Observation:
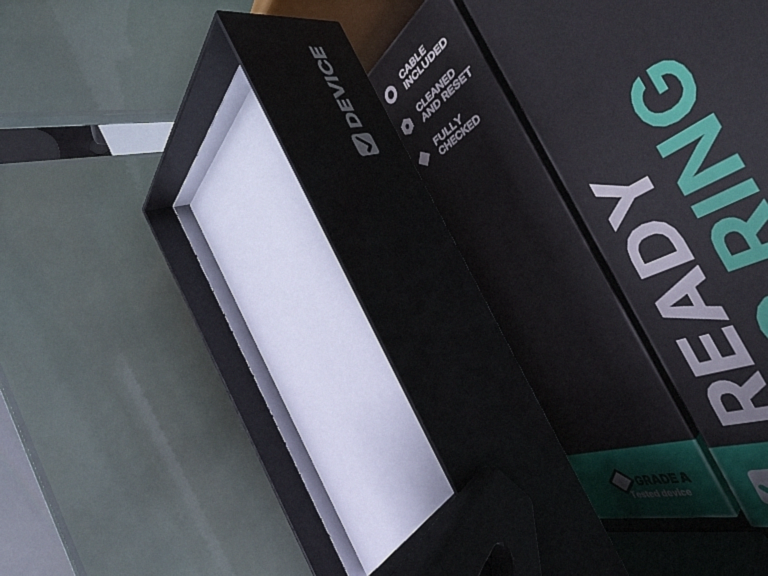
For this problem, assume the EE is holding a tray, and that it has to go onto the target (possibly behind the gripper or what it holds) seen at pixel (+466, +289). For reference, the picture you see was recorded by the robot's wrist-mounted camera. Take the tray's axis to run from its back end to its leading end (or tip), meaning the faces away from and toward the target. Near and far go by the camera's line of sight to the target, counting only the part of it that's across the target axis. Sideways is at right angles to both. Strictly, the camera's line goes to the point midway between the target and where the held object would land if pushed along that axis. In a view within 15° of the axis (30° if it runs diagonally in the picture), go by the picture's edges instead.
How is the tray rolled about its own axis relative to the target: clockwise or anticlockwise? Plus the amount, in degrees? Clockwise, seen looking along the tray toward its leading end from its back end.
clockwise, 1°

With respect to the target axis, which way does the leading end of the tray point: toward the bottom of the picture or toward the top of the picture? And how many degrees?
up, 1°

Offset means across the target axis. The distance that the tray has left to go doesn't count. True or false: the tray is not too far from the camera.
False

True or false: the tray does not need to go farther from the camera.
True

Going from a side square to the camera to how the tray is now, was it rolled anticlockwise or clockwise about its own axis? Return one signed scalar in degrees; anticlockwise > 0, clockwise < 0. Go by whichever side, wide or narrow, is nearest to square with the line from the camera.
-5

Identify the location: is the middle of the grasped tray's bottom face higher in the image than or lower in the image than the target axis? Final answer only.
lower

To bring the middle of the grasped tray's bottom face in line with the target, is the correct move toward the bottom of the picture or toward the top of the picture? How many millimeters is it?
up, 11.4 mm

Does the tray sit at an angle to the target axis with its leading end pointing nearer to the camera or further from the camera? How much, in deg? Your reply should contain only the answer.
nearer, 1°

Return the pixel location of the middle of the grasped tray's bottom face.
(391, 362)

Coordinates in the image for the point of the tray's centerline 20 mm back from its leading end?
(349, 387)

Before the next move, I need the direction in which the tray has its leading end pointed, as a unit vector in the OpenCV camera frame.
[0.70, -0.30, 0.65]

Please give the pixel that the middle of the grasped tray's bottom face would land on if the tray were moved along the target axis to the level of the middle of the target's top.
(467, 321)
